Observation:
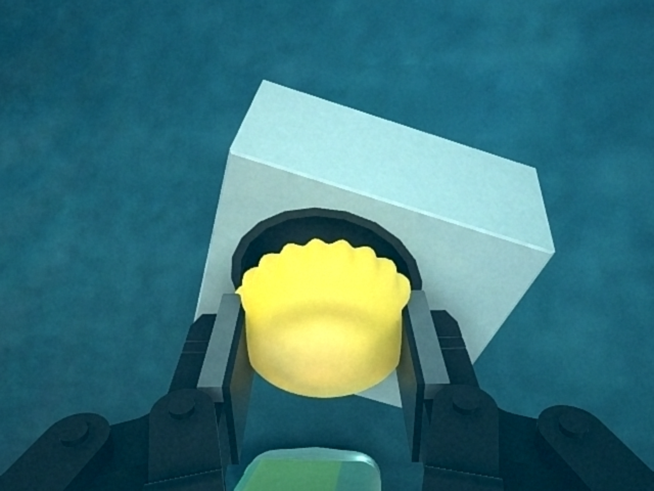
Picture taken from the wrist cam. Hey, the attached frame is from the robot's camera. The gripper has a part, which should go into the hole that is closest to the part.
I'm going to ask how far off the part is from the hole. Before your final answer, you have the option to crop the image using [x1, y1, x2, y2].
[120, 120, 450, 450]
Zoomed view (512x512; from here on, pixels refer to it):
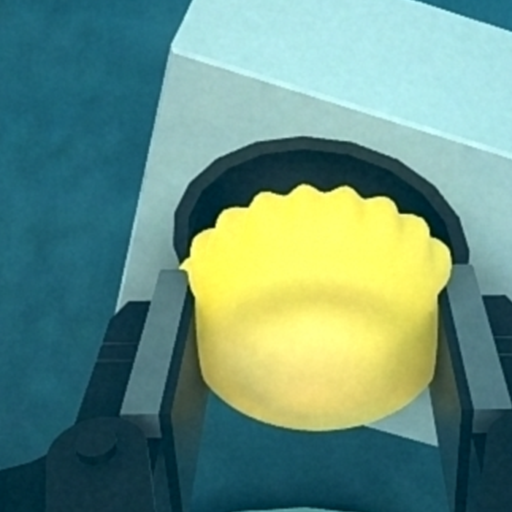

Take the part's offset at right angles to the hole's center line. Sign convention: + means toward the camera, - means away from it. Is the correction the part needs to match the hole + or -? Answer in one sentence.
The correction is -.

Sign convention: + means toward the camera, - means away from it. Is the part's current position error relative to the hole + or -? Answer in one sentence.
The error is +.

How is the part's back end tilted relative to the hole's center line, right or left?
right

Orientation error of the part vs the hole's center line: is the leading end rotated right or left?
left
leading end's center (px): (318, 279)
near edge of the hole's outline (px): (338, 152)
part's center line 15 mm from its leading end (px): (317, 347)
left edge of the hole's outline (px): (186, 231)
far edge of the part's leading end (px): (302, 363)
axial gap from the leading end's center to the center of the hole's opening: 8 mm
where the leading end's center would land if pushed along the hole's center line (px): (323, 249)
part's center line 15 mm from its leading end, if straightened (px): (305, 346)
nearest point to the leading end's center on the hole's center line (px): (312, 287)
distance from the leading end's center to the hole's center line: 2 mm
